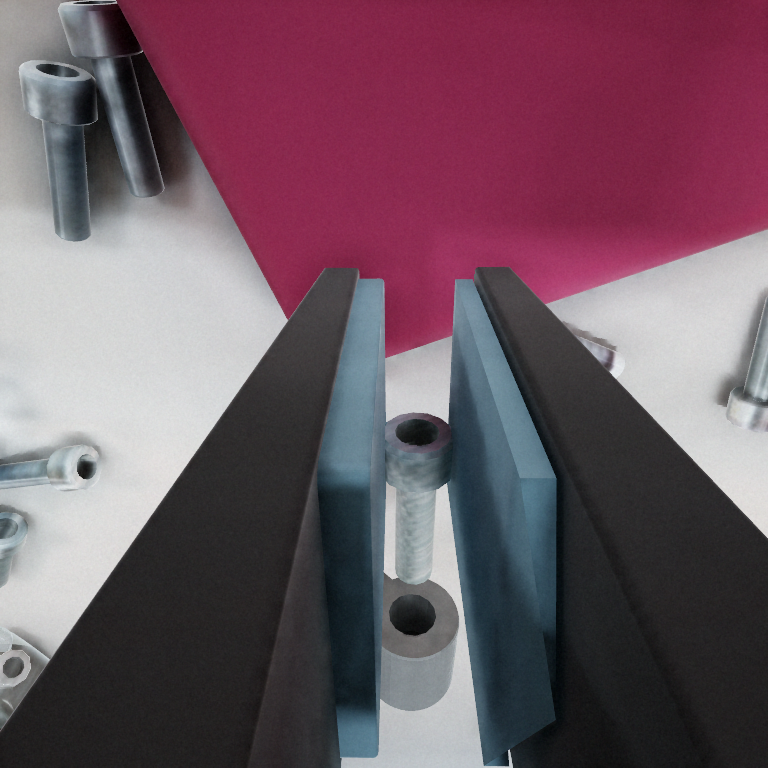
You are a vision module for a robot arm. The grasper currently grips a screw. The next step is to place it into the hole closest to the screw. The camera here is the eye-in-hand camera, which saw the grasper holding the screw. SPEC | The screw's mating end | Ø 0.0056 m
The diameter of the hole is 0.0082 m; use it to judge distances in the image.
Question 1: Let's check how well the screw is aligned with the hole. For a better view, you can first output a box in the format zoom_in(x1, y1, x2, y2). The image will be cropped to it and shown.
zoom_in(220, 340, 630, 750)
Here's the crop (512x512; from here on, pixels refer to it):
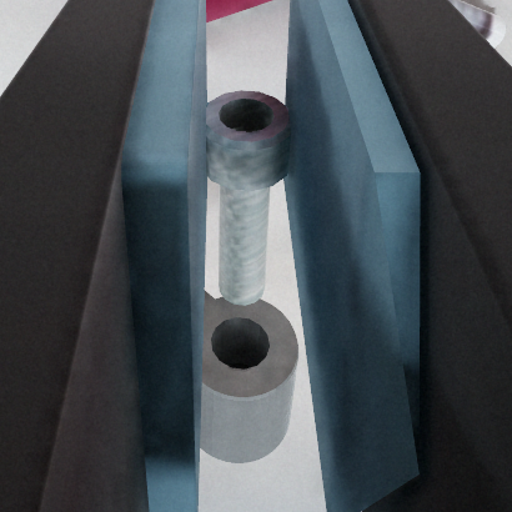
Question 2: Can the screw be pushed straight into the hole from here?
No. Shift the screw 4.9 mm farther from the camera. Then slide it straight in.
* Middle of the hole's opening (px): (240, 342)
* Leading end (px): (241, 288)
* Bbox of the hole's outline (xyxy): [211, 317, 269, 368]
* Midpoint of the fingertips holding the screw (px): (243, 55)
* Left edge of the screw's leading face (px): (218, 287)
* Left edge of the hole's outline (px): (211, 339)
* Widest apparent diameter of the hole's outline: 58 px
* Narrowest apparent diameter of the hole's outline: 51 px
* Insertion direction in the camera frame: [-0.01, 0.85, 0.53]
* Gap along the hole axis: 17.2 mm
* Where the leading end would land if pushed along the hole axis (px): (236, 374)
